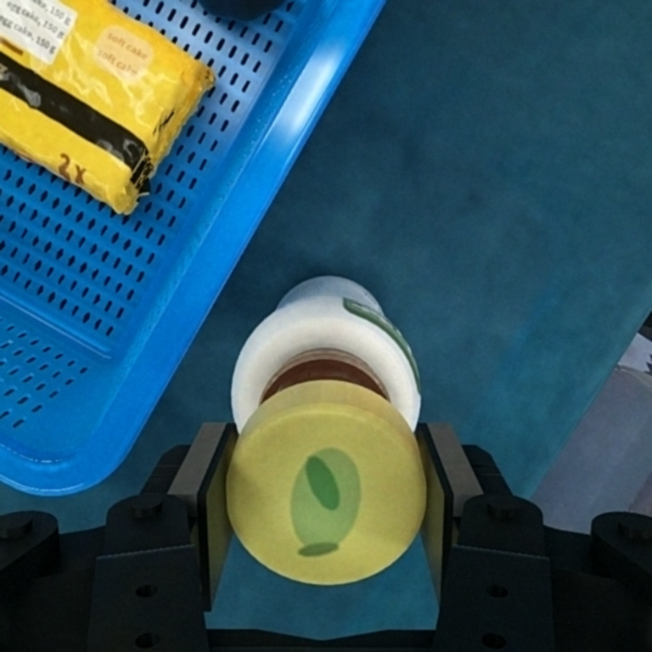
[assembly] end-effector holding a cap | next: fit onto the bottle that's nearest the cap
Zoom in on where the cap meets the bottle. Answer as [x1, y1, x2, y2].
[150, 272, 530, 652]
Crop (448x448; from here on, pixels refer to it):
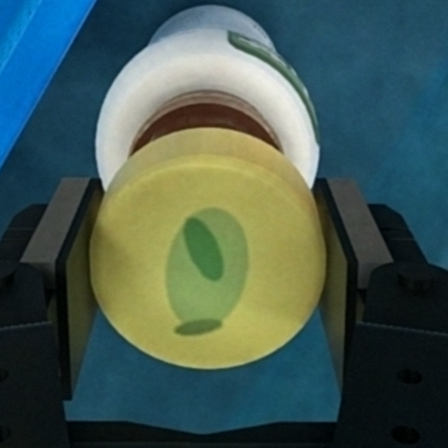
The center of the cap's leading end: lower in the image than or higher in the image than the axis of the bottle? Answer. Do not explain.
higher
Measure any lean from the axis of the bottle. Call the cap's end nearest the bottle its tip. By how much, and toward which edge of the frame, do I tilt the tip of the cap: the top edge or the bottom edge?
10° toward the bottom edge
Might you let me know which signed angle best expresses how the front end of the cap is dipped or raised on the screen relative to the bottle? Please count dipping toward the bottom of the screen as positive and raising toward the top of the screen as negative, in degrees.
-10°
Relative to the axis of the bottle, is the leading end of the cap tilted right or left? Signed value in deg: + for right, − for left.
+1
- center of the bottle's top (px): [205, 194]
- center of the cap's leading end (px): [208, 227]
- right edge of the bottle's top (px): [280, 194]
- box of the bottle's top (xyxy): [131, 121, 279, 265]
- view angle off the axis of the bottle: 16 degrees
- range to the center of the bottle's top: 19.6 cm
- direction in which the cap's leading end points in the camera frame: [0.02, -0.28, 0.96]
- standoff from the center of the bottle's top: 38.3 mm
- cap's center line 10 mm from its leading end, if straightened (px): [208, 245]
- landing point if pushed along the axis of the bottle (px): [210, 175]
